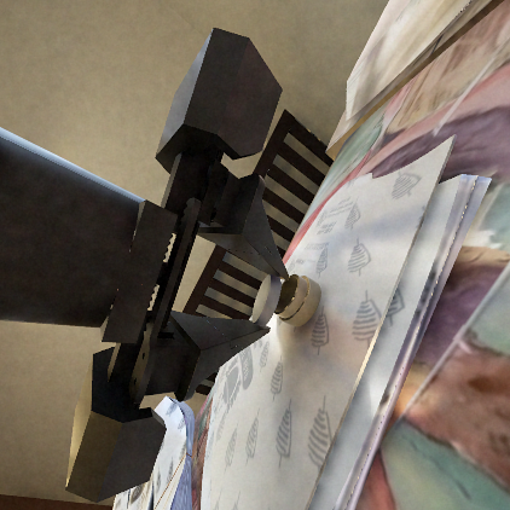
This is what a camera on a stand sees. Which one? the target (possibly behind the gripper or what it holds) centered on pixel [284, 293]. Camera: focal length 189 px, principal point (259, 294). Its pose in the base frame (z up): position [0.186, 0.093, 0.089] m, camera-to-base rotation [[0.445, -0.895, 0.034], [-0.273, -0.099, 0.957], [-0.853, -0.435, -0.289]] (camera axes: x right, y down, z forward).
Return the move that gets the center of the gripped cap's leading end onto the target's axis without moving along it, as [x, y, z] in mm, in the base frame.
[10.0, -4.6, 0.0]
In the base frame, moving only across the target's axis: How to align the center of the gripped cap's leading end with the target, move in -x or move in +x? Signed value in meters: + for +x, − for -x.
0.010
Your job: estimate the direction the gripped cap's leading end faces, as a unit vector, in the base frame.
[0.14, -0.11, -0.98]
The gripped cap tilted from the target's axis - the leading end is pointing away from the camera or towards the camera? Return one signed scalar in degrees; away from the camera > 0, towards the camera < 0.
-6
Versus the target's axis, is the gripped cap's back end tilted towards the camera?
no
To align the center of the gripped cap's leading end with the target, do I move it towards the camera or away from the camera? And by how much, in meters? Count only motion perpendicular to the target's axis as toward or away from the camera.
Can't tell exactly from this view: somewhere between 0.012 m towards and 0.002 m towards. A closer look or another angle would help.
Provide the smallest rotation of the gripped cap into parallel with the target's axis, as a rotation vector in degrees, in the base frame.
[6, 8, 0]
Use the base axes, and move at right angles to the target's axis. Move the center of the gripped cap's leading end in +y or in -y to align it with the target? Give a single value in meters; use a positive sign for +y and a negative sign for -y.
-0.005
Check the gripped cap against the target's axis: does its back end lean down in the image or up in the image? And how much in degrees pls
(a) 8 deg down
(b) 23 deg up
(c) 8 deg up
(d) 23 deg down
a
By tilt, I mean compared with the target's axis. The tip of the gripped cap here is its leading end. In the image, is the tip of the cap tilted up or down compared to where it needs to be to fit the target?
up
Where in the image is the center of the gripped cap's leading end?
(270, 301)
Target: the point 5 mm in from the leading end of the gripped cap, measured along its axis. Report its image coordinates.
(264, 299)
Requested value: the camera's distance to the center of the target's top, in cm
14.4 cm
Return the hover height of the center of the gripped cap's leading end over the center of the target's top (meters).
0.006
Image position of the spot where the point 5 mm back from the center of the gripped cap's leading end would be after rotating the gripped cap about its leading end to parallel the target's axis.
(265, 298)
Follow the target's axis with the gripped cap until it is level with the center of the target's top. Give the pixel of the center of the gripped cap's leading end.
(276, 304)
